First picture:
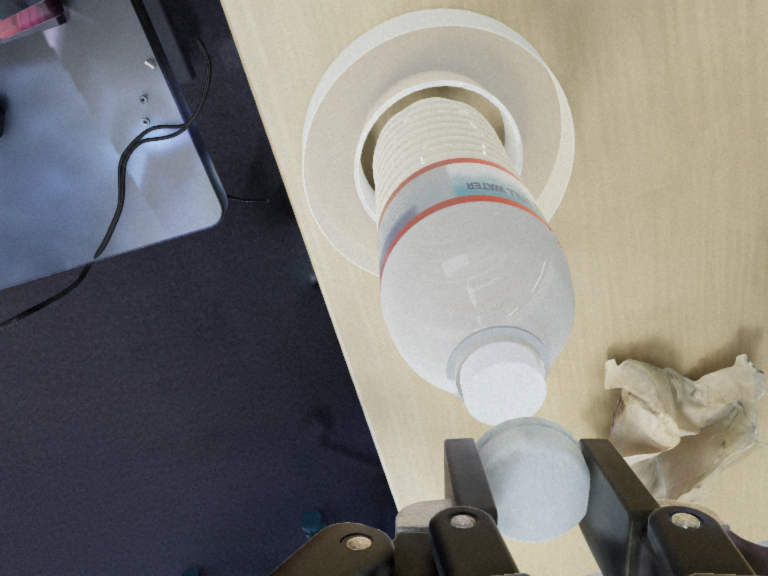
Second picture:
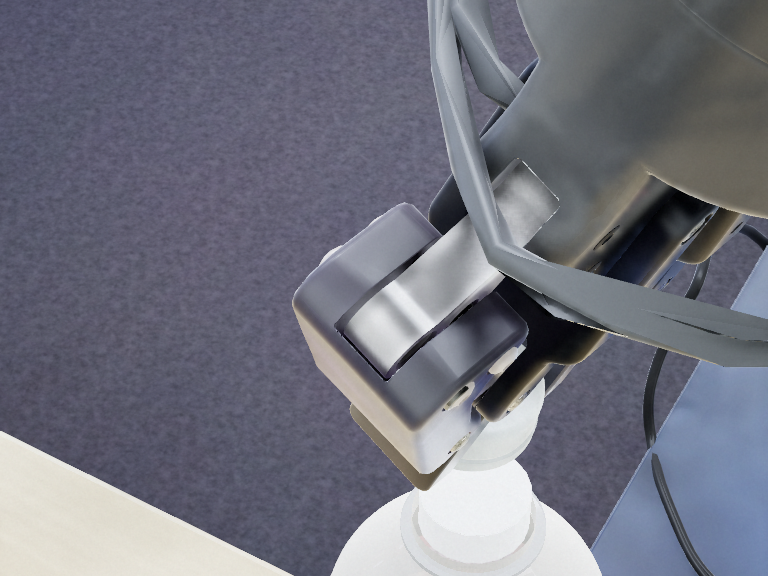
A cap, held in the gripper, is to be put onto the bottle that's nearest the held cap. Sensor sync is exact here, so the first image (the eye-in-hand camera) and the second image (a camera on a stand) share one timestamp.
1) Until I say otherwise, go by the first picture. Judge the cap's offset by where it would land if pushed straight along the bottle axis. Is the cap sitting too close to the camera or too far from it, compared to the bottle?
Too far
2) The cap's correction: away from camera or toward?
Toward the camera.
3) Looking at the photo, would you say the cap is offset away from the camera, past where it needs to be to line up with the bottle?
Yes
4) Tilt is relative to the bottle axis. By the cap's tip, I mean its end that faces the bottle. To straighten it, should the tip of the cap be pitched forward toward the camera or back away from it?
The tip should be pitched forward toward the camera.
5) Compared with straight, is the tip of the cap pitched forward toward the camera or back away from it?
The tip is pitched back away from the camera.
